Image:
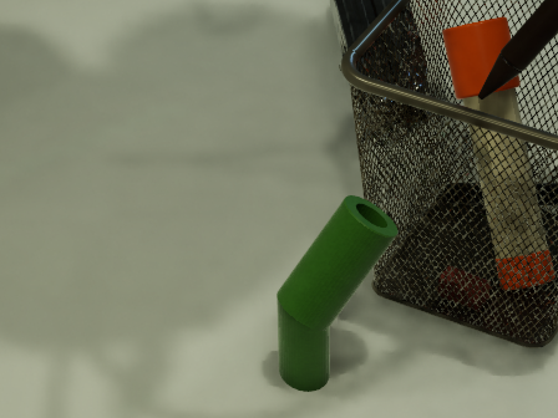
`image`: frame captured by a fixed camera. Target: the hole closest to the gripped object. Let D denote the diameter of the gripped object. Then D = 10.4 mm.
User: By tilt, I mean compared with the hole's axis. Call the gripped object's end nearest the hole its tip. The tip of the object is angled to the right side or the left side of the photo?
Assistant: It is angled to the left side.
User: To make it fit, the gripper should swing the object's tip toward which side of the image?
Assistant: Right
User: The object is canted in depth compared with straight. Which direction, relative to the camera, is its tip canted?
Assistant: Toward the camera
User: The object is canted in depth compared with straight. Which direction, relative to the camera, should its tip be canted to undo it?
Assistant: Away from the camera
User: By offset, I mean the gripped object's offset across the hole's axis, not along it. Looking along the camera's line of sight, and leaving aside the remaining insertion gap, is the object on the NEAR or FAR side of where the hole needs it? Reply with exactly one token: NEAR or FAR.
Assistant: FAR
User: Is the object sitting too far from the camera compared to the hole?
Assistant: Yes
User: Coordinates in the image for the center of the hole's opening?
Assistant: x=371, y=215
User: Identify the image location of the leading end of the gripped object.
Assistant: x=479, y=98
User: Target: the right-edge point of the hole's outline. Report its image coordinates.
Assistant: x=386, y=226
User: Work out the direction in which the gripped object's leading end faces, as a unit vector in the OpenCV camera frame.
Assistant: [-0.62, 0.73, 0.31]
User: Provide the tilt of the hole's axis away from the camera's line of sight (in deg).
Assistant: 70.0
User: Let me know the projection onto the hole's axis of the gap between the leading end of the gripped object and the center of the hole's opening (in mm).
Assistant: 56.0
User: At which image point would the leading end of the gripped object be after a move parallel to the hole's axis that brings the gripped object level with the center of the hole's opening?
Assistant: x=388, y=223
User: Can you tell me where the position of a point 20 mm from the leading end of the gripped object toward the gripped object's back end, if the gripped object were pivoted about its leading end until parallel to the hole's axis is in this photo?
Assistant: x=513, y=51
